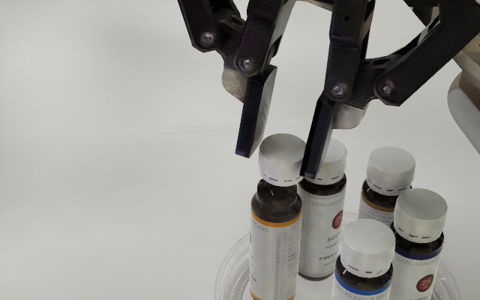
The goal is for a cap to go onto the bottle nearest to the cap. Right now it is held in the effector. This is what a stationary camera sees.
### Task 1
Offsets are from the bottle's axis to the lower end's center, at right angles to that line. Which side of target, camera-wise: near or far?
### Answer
Far.
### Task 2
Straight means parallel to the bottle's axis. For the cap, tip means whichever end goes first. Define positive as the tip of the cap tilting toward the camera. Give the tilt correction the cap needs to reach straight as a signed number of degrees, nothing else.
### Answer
4
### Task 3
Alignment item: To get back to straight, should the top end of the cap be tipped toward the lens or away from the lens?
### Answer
The top end should be tipped 4° away from the lens.
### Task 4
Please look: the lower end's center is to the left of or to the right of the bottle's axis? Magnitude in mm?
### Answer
right, 1.9 mm
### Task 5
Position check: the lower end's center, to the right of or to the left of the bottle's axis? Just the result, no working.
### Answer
right
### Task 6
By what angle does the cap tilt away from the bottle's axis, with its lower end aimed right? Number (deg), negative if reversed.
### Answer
-1
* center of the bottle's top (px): x=277, y=187
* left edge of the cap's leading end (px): x=259, y=169
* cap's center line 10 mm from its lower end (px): x=283, y=154
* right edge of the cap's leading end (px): x=305, y=172
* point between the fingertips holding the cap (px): x=281, y=158
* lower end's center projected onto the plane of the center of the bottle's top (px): x=281, y=185
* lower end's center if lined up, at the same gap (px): x=277, y=172
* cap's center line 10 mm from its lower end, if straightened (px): x=283, y=152
